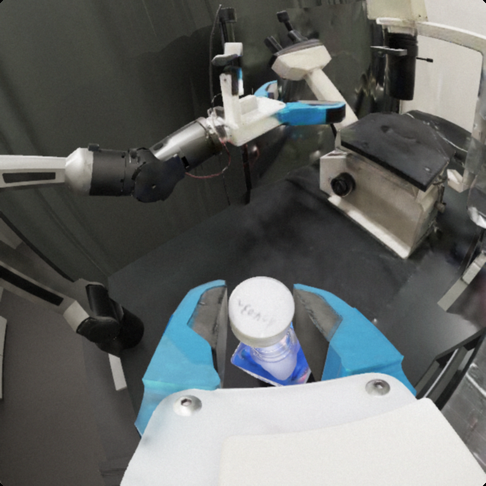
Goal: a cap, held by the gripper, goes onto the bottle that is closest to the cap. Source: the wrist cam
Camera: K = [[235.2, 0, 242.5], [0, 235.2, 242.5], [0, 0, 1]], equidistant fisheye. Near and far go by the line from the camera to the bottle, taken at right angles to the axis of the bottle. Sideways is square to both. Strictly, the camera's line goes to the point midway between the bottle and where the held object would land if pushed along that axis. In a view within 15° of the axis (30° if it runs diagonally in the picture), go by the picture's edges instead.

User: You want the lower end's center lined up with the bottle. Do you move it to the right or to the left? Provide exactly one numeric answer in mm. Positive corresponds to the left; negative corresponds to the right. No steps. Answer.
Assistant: 0.1

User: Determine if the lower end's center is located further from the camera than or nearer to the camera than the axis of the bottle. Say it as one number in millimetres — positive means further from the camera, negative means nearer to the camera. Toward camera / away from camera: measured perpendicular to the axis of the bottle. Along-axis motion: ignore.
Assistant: 0.0

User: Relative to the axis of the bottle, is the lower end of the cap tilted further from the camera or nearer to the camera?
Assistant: Further

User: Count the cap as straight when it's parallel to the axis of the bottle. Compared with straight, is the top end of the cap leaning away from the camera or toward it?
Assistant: Toward

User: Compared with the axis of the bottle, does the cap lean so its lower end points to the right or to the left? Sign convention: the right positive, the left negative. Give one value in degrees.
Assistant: -9

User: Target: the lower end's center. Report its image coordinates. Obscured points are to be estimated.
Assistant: x=260, y=318

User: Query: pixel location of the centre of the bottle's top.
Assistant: x=267, y=332

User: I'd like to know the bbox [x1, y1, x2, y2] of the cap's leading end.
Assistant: [230, 290, 291, 348]

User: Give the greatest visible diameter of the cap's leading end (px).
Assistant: 61 px

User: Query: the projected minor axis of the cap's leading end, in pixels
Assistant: 57 px

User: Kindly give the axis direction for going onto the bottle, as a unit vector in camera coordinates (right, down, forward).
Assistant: [0.23, 0.62, 0.75]

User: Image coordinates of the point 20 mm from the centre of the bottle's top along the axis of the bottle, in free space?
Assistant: x=263, y=324

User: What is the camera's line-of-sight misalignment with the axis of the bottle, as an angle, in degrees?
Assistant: 19°

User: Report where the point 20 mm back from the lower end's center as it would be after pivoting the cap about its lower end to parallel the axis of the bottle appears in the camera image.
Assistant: x=254, y=306

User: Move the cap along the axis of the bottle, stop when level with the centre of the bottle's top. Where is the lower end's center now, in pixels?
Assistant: x=267, y=332

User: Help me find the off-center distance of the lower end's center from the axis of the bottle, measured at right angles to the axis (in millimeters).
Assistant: 0.1 mm
